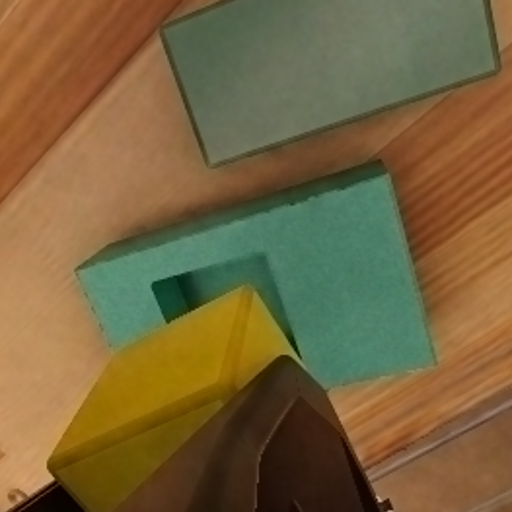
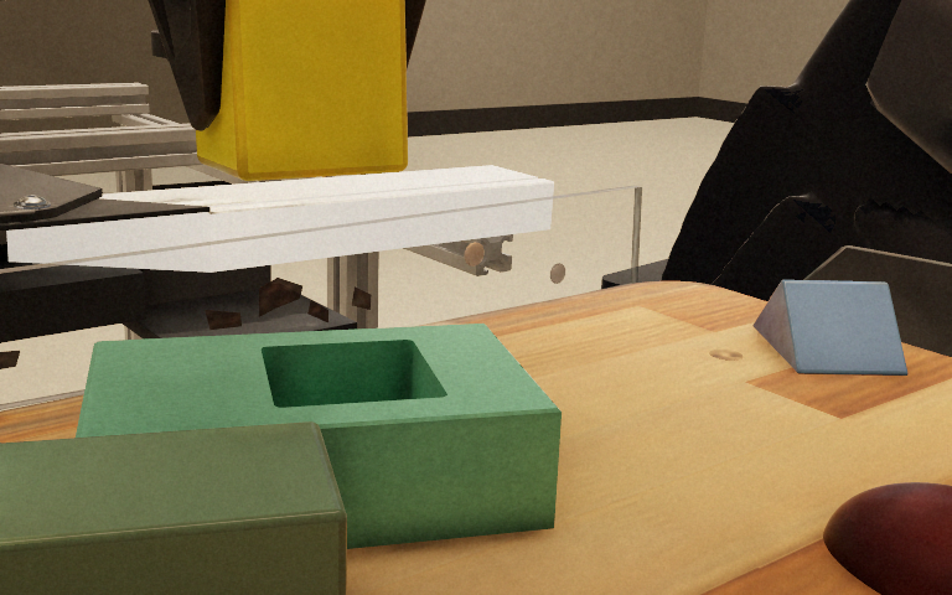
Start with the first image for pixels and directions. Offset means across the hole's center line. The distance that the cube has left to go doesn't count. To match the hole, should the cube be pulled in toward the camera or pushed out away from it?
Pushed out

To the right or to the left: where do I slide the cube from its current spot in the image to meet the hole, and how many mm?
To the left, 4.2 mm

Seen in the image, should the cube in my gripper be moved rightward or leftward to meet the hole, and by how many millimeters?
Leftward, 4.2 mm

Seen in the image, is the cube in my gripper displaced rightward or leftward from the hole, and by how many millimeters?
Rightward, 4.2 mm

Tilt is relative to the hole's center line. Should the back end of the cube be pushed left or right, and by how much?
Left, 4°

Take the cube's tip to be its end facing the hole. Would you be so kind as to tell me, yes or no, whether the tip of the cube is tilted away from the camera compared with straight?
No

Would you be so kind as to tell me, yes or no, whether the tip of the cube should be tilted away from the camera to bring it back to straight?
Yes

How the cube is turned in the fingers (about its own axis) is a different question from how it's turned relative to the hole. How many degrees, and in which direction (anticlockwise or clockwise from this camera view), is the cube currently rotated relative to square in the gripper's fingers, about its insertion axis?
3°, clockwise

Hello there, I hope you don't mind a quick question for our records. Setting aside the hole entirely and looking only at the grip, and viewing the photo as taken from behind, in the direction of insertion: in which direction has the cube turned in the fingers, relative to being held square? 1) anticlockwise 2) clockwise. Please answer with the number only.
2

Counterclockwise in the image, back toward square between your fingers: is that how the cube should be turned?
Yes

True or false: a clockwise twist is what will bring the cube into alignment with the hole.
True
